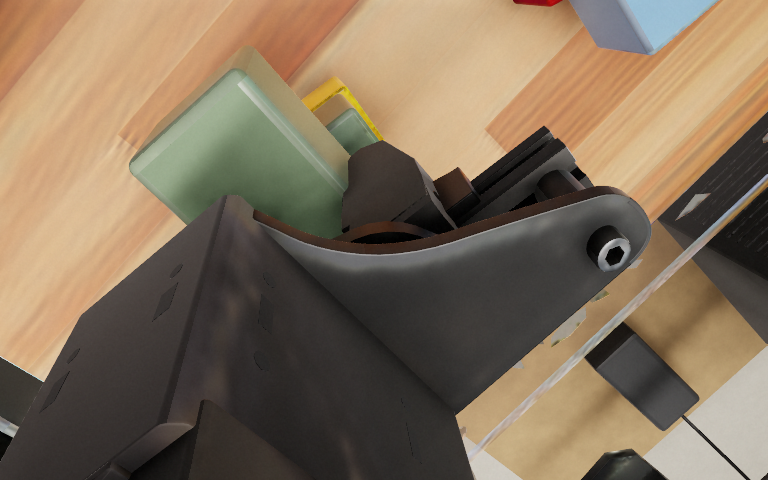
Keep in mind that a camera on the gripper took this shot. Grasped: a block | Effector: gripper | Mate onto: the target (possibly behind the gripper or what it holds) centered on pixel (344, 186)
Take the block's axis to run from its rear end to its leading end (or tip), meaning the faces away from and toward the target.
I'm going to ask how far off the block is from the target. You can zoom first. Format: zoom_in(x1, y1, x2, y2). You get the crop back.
zoom_in(90, 0, 510, 420)
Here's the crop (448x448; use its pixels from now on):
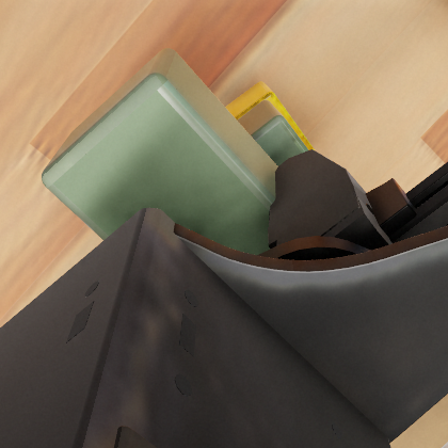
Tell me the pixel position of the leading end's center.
(255, 234)
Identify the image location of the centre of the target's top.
(271, 198)
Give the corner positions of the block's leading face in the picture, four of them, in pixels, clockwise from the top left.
(67, 135), (169, 42), (412, 316), (320, 381)
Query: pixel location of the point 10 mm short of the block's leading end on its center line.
(255, 252)
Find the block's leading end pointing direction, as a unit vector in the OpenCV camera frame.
[-0.09, -0.44, 0.89]
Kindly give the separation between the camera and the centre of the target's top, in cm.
16.7 cm
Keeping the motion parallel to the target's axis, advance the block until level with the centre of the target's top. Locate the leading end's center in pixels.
(251, 223)
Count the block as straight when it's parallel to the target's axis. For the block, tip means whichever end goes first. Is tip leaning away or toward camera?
toward
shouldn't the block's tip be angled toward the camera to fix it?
no
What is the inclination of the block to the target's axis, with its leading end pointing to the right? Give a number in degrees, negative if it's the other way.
+6
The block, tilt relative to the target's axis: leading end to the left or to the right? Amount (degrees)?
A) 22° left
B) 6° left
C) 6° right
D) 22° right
C
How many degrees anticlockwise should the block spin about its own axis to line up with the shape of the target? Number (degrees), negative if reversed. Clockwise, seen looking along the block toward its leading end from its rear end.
0
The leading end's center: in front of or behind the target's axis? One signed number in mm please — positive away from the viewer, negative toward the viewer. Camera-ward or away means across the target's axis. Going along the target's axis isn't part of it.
+4.1
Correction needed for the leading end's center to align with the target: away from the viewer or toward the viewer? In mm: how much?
4.1 mm toward
